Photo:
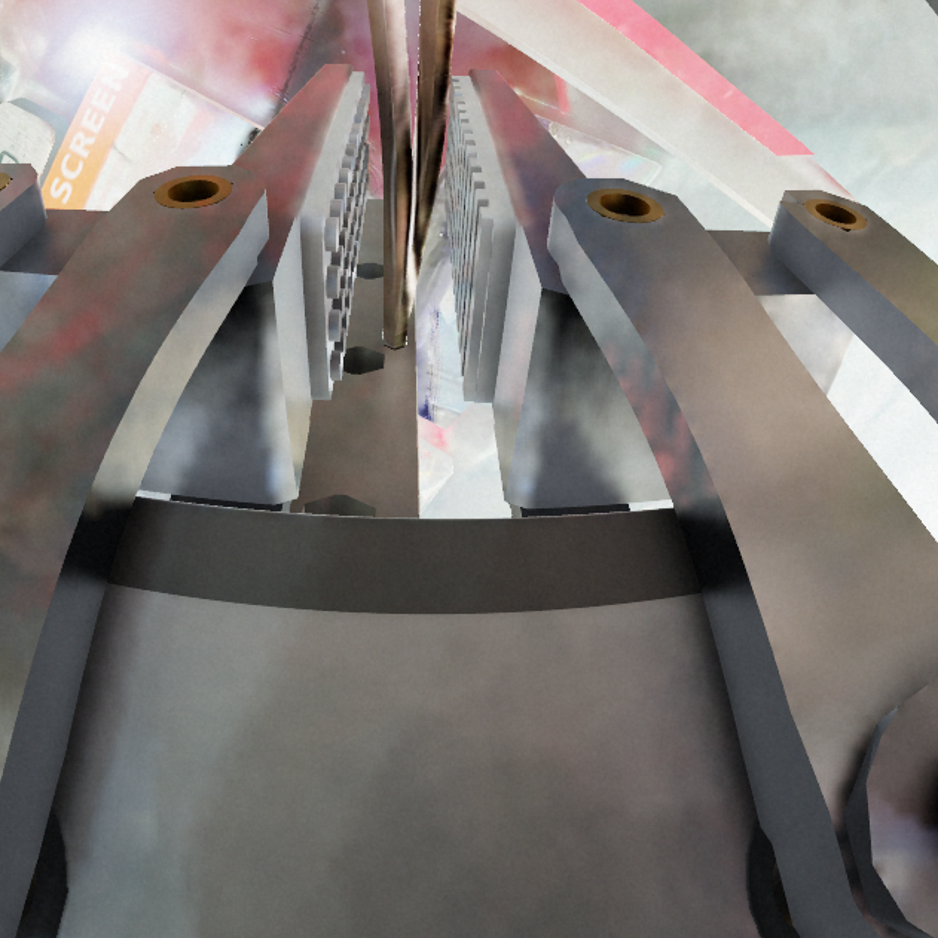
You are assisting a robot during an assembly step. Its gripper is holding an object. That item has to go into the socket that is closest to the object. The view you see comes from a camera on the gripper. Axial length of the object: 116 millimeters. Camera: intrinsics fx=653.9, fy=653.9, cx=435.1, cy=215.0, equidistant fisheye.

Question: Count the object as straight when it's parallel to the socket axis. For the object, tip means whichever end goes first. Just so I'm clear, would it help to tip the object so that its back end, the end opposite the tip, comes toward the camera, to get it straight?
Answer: No
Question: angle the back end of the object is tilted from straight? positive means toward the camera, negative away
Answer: +10°
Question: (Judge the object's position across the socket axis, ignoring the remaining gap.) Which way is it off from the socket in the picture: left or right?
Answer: Right
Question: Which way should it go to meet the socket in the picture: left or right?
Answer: Left
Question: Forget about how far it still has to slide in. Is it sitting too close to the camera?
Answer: No
